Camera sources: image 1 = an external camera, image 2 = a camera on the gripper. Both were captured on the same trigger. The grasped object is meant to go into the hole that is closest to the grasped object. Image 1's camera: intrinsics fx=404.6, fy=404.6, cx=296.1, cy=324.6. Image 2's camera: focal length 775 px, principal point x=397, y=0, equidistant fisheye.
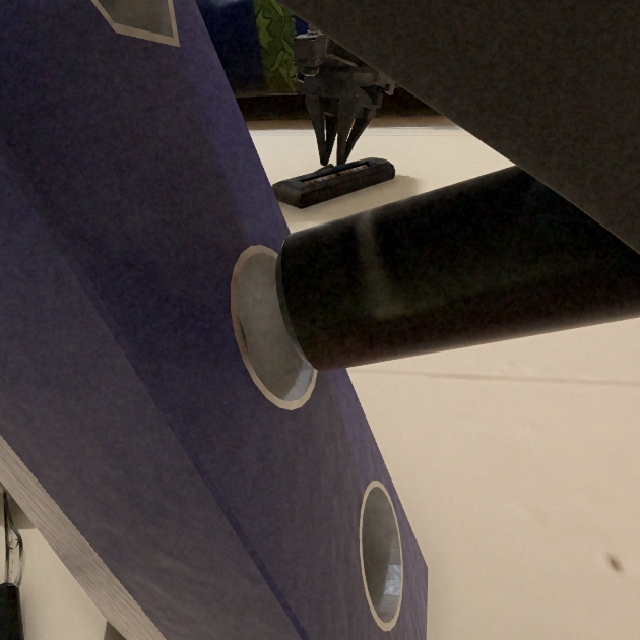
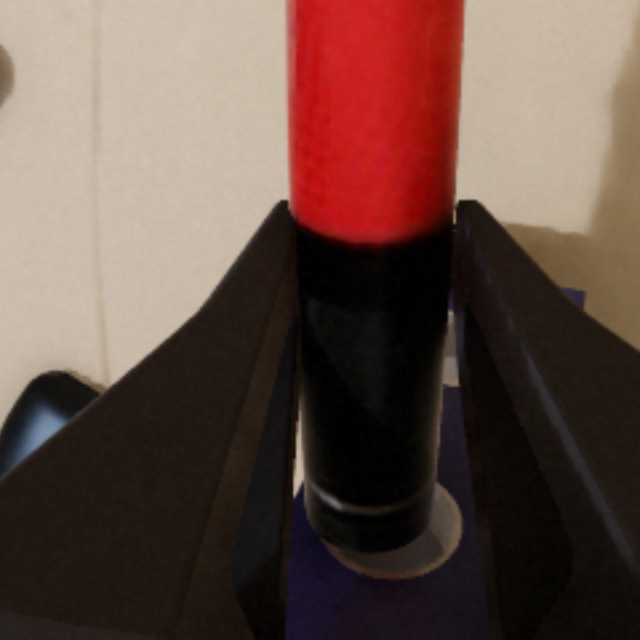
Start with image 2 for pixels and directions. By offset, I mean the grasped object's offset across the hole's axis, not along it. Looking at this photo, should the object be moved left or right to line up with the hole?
It should be moved right.

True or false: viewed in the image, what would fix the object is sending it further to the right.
True

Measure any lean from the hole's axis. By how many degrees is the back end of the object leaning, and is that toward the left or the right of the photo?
4°, toward the left.

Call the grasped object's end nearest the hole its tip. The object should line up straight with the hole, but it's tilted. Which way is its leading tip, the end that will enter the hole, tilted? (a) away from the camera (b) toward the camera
b
